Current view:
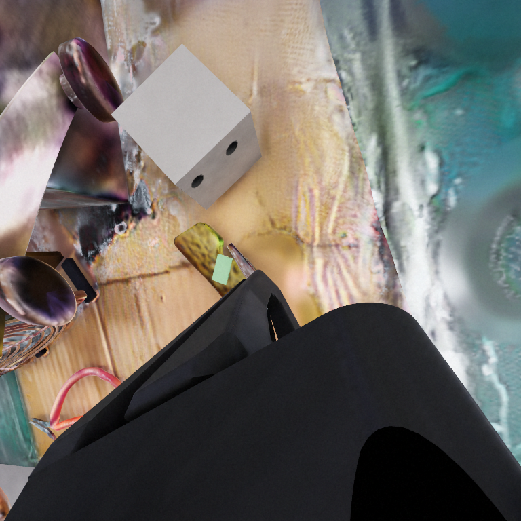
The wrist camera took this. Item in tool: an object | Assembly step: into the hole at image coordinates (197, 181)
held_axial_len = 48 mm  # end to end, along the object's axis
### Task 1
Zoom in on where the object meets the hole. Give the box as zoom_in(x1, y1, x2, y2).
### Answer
zoom_in(150, 150, 290, 290)
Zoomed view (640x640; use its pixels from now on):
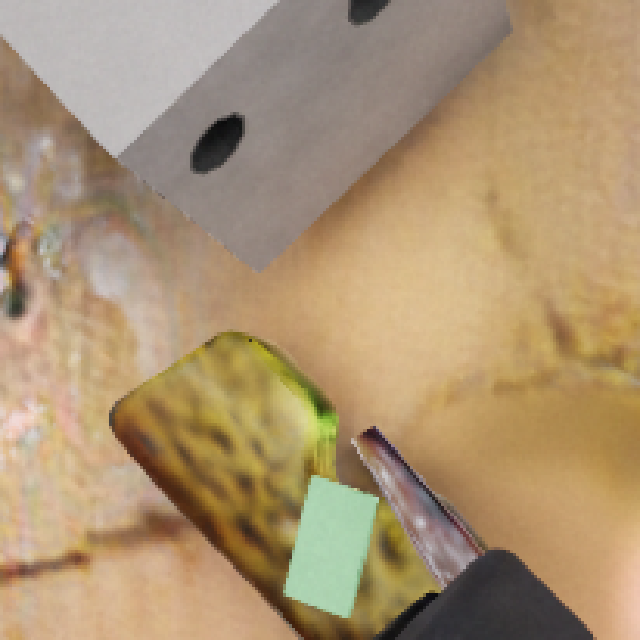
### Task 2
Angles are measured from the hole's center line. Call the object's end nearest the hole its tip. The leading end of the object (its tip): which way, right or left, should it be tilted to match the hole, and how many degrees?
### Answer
Left, 7°
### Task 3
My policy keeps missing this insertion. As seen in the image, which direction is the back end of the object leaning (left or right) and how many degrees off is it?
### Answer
Left, 7 degrees
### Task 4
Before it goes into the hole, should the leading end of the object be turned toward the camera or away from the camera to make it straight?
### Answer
away
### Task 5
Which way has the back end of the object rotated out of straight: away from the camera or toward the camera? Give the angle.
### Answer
Away from the camera, 9°
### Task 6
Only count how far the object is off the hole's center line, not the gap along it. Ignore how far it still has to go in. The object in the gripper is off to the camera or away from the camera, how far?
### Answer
To the camera, 4 mm.
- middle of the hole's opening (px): (218, 144)
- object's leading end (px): (362, 431)
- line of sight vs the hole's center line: 60 deg
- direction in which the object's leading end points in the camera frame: [-0.58, -0.81, -0.01]
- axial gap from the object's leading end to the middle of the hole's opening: 34 mm
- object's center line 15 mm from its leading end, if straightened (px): (466, 545)
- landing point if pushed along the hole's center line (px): (140, 188)
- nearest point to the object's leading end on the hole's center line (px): (435, 377)
